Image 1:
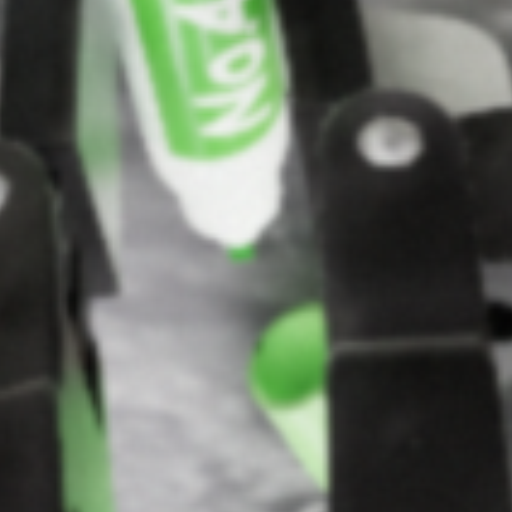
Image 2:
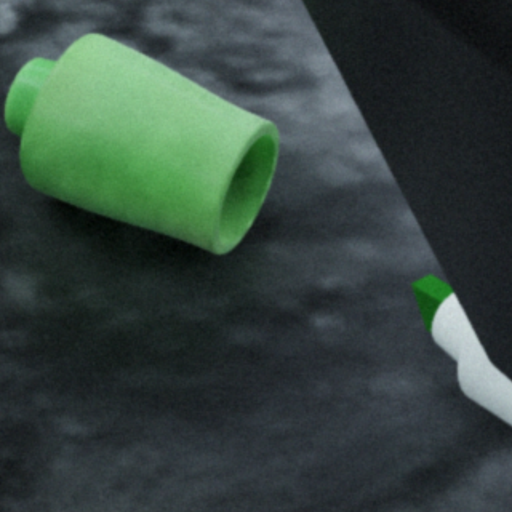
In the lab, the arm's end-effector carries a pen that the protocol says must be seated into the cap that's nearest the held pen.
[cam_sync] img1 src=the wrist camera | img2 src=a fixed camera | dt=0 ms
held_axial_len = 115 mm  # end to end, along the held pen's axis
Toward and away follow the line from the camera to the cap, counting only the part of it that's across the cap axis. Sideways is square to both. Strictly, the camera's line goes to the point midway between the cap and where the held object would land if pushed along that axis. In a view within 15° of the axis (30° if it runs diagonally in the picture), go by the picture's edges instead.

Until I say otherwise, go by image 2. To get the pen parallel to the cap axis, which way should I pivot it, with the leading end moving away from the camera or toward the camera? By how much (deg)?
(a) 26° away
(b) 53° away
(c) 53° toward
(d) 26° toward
d
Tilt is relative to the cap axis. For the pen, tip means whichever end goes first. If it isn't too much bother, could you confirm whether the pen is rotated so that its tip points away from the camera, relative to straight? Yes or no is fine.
Yes
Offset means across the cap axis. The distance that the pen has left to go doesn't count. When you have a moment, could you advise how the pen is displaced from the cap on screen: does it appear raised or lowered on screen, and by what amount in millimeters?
Lowered, 2.5 mm
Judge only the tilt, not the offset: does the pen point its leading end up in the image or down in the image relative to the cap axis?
Up
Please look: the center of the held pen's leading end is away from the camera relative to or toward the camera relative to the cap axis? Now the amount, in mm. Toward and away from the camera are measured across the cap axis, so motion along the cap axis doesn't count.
Toward, 4.8 mm
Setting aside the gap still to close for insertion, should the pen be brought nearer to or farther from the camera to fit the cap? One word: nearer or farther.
farther
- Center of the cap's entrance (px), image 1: x=296, y=356
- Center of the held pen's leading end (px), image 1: x=241, y=249
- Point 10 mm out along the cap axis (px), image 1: x=258, y=314
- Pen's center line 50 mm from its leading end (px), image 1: x=192, y=18
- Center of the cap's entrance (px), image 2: x=247, y=189
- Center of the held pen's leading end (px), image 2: x=420, y=289
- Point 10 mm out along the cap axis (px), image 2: x=328, y=224
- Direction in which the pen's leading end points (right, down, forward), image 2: [-0.68, -0.45, 0.58]
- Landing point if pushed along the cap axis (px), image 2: x=225, y=205
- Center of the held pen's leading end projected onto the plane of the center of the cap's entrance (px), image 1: x=332, y=350
